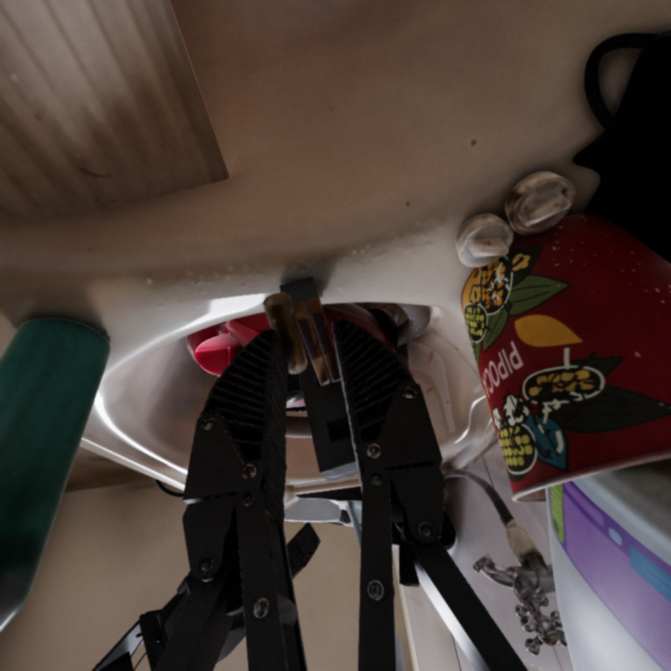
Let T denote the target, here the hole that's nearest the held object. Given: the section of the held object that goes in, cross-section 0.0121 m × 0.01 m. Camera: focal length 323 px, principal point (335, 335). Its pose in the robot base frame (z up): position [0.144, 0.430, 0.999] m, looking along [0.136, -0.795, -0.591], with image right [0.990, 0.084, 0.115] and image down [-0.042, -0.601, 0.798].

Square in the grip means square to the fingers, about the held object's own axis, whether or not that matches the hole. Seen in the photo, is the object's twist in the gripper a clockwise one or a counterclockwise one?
It's a counterclockwise twist.
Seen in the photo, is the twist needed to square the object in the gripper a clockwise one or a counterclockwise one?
It's a clockwise twist.
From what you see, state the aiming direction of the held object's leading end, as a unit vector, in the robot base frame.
[0.24, -0.97, 0.11]
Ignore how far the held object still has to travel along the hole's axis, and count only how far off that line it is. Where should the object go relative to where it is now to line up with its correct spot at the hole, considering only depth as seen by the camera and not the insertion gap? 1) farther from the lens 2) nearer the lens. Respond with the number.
1
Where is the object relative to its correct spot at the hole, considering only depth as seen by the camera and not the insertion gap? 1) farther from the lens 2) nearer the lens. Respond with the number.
2
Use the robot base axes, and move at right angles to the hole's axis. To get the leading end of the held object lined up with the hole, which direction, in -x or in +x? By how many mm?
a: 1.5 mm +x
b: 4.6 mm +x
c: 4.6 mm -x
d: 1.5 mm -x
c
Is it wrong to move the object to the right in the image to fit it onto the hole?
Yes
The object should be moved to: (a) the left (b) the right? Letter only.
a
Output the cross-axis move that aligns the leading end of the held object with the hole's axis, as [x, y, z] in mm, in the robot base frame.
[-4.6, -1.2, -9.7]
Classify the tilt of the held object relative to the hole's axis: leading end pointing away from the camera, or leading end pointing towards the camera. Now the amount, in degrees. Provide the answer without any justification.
6° towards
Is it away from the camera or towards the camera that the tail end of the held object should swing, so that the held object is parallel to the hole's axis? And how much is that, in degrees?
6° towards
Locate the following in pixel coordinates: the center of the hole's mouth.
(324, 376)
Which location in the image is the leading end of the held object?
(329, 376)
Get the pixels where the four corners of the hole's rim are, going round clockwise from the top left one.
(312, 372), (333, 365), (337, 381), (316, 387)
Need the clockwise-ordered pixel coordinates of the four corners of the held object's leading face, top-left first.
(317, 372), (337, 366), (342, 380), (320, 387)
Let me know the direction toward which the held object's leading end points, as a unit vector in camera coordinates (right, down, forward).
[0.16, 0.66, 0.74]
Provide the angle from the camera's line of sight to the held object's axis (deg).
36
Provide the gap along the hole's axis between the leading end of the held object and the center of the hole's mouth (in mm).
16.0
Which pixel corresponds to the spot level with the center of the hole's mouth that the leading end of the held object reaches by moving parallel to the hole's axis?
(334, 389)
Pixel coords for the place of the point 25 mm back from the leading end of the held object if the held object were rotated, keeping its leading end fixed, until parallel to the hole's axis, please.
(320, 353)
